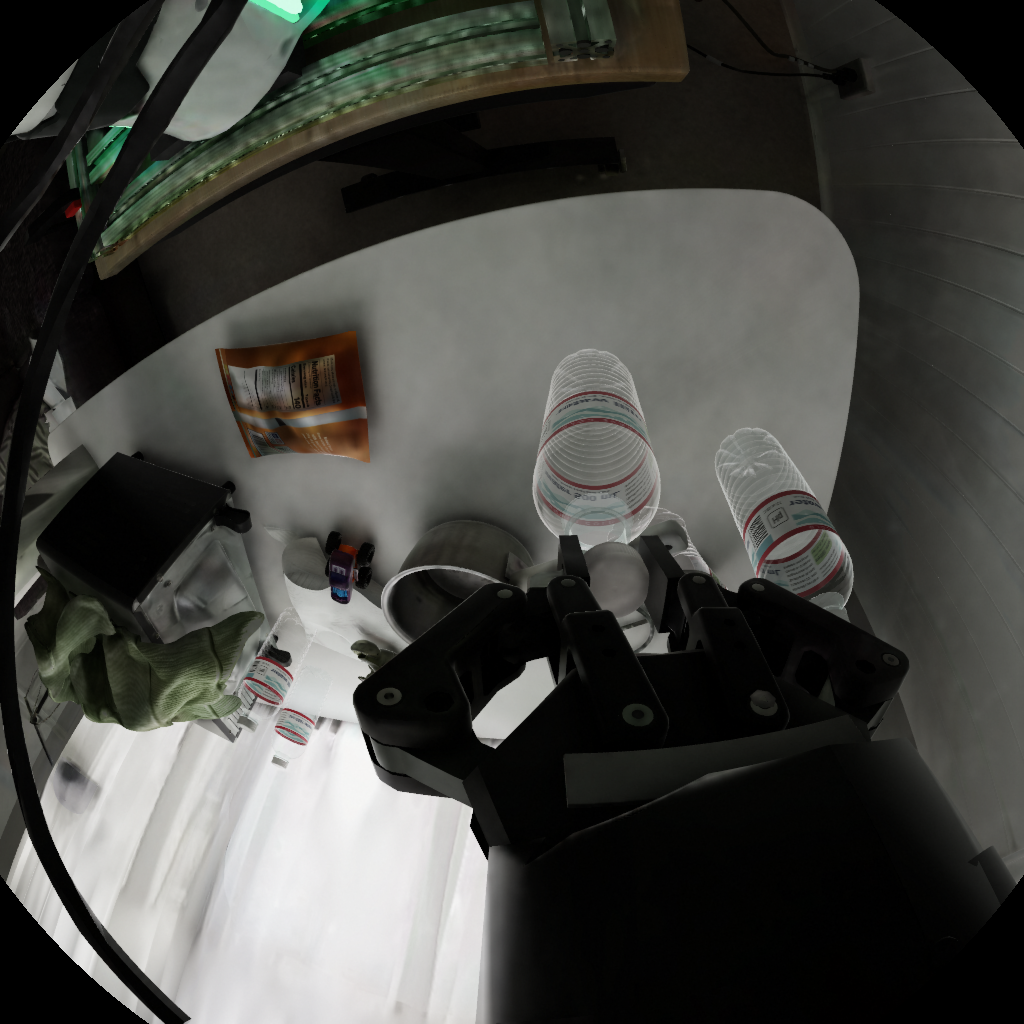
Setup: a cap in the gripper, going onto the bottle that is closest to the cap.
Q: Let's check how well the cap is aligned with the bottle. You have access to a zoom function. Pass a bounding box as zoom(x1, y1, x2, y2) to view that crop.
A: zoom(550, 480, 730, 660)
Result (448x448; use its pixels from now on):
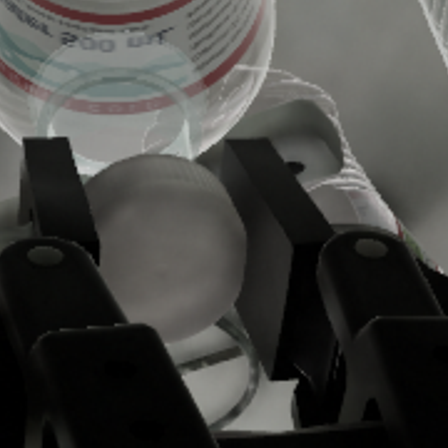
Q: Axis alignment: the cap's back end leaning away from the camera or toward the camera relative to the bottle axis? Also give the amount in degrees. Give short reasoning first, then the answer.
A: Leading end at (148, 236)
10 mm back along its center line: (160, 267)
If it were straight, that would be at (150, 285)
The difference has a component of 14.3 px toward the camera
At about 4.61 px/mm, that's 14.3 / 4.61 = 3.1 mm
Its back end leans asin(3.1 / 10) = 18° that way, so its leading end points away from the camera
=> toward, 18°
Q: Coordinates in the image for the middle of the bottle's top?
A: (118, 139)
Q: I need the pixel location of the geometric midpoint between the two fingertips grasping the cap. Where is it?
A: (141, 191)
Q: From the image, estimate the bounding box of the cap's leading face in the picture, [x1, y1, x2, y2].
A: [59, 153, 235, 313]
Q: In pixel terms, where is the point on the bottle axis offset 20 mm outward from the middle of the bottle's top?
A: (120, 223)
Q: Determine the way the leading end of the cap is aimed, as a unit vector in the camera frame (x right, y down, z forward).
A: [0.03, -0.31, 0.95]
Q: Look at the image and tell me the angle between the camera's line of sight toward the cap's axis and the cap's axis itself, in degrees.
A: 29°
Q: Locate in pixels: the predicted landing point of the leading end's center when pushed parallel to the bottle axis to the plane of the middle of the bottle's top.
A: (144, 142)
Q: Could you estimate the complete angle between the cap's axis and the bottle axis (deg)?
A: 20°
